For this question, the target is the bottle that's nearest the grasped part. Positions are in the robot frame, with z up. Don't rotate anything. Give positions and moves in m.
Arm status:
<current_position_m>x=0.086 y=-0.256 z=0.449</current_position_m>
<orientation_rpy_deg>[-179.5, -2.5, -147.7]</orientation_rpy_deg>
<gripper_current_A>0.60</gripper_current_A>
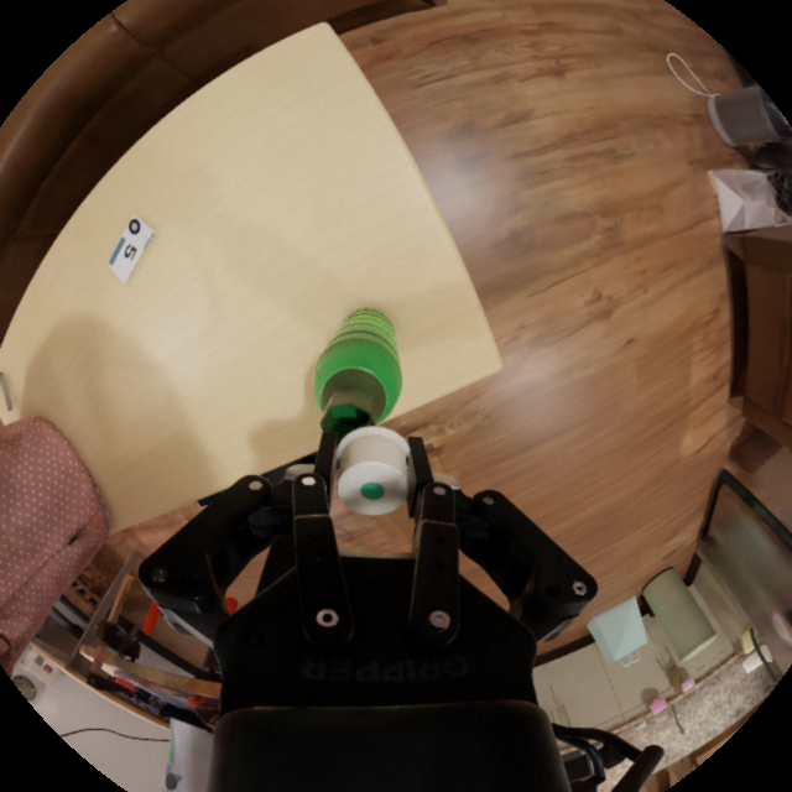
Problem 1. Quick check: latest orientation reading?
[-179.5, -2.5, -147.7]
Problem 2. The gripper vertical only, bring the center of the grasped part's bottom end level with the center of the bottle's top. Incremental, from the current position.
x=0.000 y=0.000 z=-0.018
